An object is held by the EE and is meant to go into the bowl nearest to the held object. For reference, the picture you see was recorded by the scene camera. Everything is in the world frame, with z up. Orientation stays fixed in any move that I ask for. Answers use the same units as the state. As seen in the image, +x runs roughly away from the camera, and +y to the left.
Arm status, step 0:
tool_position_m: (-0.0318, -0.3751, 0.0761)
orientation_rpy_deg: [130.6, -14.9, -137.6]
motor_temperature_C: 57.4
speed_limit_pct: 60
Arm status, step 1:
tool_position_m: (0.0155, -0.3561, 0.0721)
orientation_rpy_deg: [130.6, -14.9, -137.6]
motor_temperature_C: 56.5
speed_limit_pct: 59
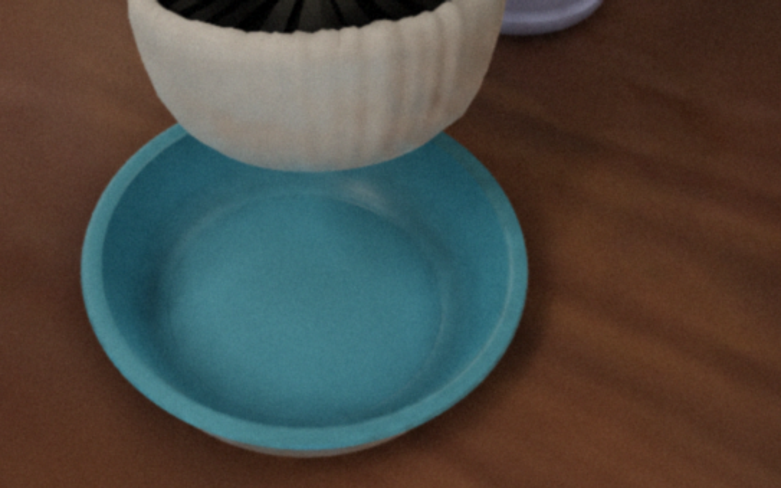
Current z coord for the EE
0.0721 m
